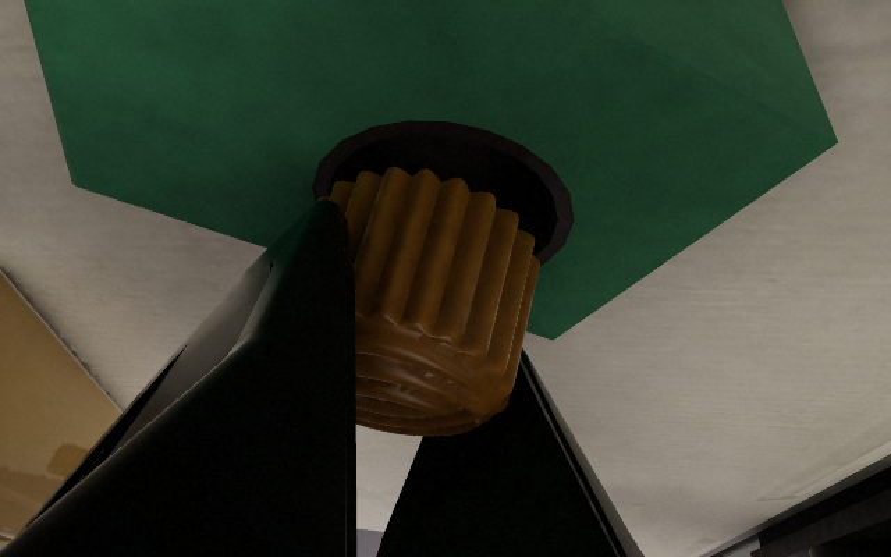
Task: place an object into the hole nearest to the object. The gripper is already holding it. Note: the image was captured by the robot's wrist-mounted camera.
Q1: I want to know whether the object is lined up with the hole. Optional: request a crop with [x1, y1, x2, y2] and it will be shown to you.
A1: [200, 47, 710, 557]
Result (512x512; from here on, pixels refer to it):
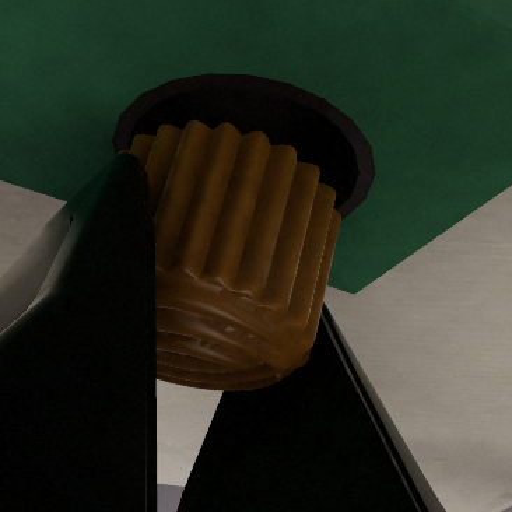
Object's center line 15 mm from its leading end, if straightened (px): [205, 309]
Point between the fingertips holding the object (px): [155, 312]
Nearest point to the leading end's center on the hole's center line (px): [236, 205]
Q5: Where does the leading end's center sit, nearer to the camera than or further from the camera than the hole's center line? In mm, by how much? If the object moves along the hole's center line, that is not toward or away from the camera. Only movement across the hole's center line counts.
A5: 0.5 mm further
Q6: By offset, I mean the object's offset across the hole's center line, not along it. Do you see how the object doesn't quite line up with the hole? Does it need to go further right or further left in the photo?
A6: It needs to go further right.
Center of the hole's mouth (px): [242, 170]
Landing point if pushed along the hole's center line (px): [230, 170]
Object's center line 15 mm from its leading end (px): [196, 300]
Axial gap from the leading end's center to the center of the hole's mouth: 5.9 mm
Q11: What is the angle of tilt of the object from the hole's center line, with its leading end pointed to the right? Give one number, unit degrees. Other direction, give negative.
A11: 5
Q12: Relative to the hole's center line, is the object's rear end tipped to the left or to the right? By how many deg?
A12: 5 degrees left
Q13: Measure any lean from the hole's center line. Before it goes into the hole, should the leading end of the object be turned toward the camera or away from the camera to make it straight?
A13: toward
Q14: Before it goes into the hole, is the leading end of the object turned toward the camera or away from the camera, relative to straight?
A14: away
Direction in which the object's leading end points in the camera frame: [0.19, -0.75, 0.64]
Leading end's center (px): [224, 205]
